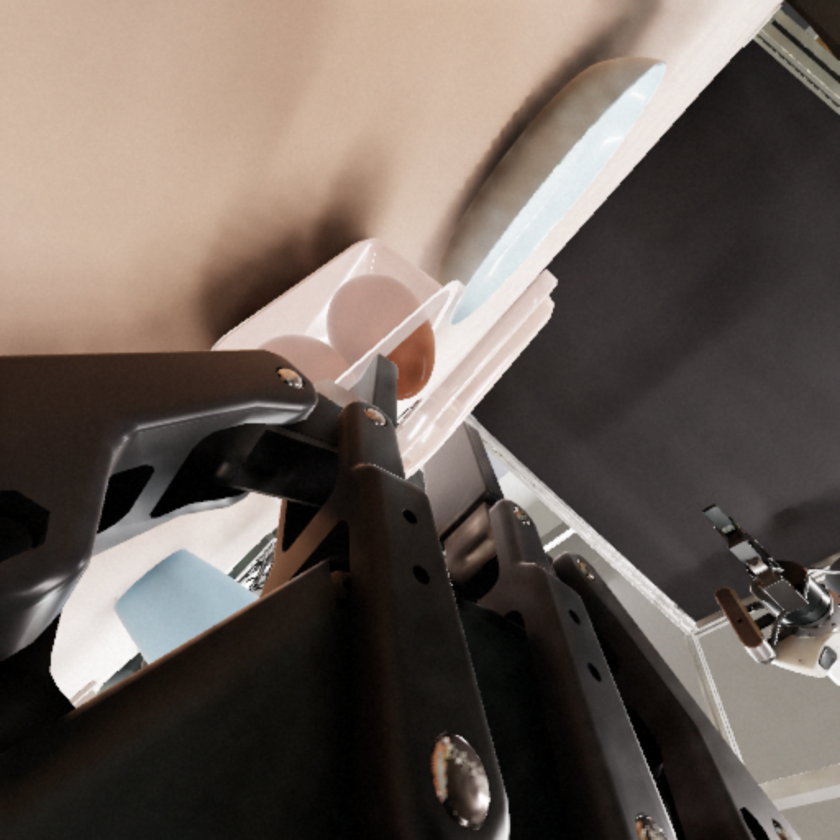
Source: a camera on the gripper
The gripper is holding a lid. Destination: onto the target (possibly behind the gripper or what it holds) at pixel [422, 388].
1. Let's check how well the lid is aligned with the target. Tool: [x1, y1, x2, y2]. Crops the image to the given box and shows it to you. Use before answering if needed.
[250, 160, 620, 530]
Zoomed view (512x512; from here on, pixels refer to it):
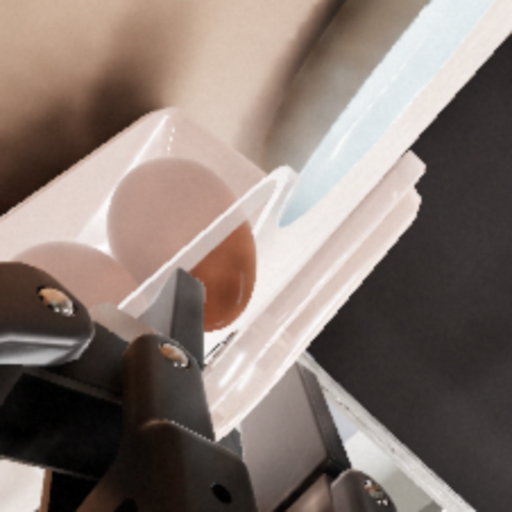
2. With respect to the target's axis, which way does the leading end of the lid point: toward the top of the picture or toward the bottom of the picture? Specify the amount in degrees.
1.1 degrees down
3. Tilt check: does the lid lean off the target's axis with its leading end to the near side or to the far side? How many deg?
0.0 degrees
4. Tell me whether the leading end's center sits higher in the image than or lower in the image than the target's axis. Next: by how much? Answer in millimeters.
0.7 mm higher
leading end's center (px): (255, 327)
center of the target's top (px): (238, 315)
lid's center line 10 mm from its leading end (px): (280, 350)
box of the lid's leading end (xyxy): [118, 119, 437, 484]
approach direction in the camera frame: [-0.73, -0.68, 0.02]
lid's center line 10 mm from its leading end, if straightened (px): (280, 351)
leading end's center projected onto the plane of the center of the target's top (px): (241, 314)
